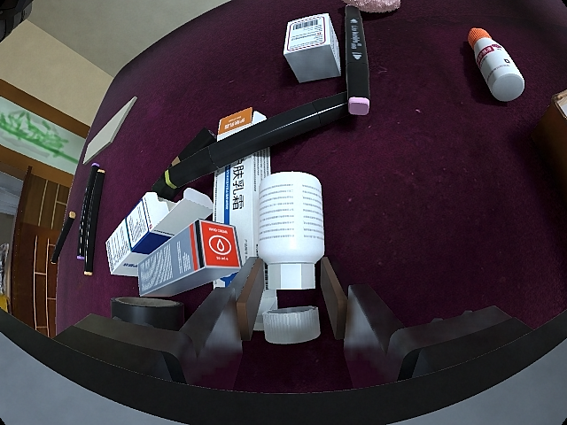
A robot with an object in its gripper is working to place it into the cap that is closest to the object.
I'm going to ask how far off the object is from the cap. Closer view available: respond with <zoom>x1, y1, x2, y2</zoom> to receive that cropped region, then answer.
<zoom>220, 140, 440, 360</zoom>
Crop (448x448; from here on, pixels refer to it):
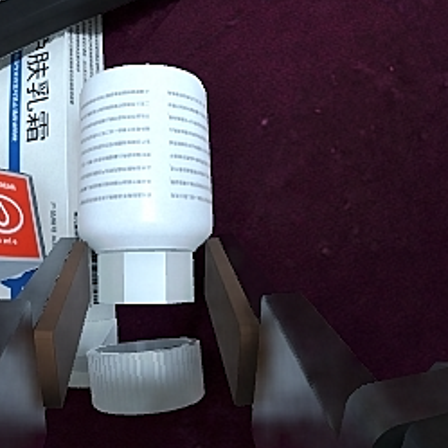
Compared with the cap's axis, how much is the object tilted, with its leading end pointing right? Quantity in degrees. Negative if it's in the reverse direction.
-5
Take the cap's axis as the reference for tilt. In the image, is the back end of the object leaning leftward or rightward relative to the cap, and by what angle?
Rightward, 5°
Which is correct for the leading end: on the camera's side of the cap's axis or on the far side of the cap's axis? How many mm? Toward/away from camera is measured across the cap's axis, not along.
Unclear from this view: somewhere between 21.0 mm to the camera's side and 2.0 mm to the camera's side. A closer look or another angle would help.
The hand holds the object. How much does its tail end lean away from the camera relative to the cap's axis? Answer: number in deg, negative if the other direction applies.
-1
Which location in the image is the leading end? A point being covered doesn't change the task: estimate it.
(146, 302)
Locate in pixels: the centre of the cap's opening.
(143, 345)
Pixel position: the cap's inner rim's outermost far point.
(143, 340)
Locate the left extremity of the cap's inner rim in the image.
(94, 349)
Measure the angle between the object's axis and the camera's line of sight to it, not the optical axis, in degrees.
88
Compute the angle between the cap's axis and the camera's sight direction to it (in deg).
84
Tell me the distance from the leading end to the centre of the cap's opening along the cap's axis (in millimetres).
11.6
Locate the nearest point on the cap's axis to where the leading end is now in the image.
(138, 302)
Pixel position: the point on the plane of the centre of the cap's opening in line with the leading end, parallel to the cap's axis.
(151, 348)
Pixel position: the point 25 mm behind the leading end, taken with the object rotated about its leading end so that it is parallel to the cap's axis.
(135, 202)
